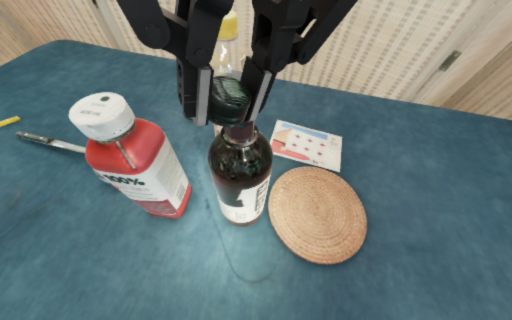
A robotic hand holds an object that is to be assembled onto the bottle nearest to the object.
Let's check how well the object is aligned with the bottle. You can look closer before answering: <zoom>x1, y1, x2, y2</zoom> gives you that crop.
<zoom>170, 80, 270, 180</zoom>
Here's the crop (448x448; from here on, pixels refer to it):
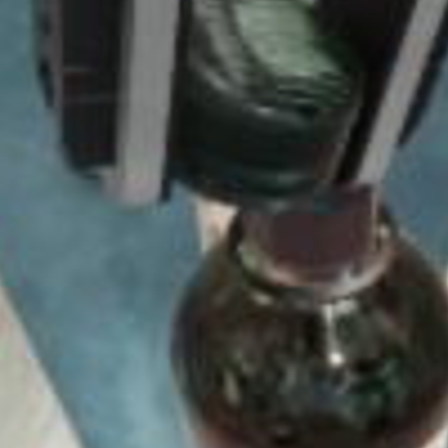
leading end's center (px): [242, 142]
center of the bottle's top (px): [310, 167]
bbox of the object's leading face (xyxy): [144, 79, 333, 212]
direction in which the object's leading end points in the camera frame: [-0.32, 0.56, 0.76]
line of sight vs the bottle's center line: 47 degrees
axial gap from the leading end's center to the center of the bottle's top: 11.2 mm
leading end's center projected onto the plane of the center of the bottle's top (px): [248, 195]
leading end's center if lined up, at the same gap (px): [309, 114]

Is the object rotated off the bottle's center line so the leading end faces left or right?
left

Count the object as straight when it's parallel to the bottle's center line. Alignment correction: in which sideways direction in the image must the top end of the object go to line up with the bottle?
Left

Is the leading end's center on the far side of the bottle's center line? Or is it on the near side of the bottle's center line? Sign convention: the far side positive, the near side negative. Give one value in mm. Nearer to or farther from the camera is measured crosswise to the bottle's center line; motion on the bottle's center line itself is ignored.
-6.0

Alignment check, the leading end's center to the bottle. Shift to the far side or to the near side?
far side
